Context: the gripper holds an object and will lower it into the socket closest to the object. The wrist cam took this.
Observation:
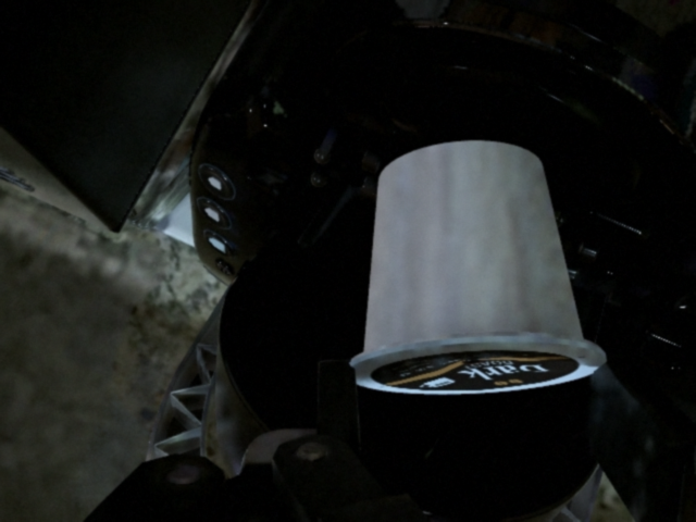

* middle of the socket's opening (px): (502, 149)
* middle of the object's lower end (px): (459, 178)
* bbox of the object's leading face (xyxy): [378, 140, 543, 210]
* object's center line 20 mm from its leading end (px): (466, 264)
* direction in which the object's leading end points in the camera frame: [-0.02, -0.95, 0.32]
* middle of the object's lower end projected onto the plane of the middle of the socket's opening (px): (489, 112)
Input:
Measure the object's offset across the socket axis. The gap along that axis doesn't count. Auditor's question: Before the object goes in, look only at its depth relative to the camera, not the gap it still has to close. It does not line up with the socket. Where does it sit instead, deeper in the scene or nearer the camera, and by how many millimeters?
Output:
Nearer the camera, 14.9 mm
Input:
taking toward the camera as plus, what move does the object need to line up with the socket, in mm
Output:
-14.9 mm
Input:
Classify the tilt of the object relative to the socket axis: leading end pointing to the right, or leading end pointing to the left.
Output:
left
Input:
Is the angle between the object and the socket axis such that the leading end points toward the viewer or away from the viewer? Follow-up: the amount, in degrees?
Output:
4 degrees away
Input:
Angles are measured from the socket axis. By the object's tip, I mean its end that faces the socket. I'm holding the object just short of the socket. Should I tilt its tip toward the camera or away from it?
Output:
Toward the camera.
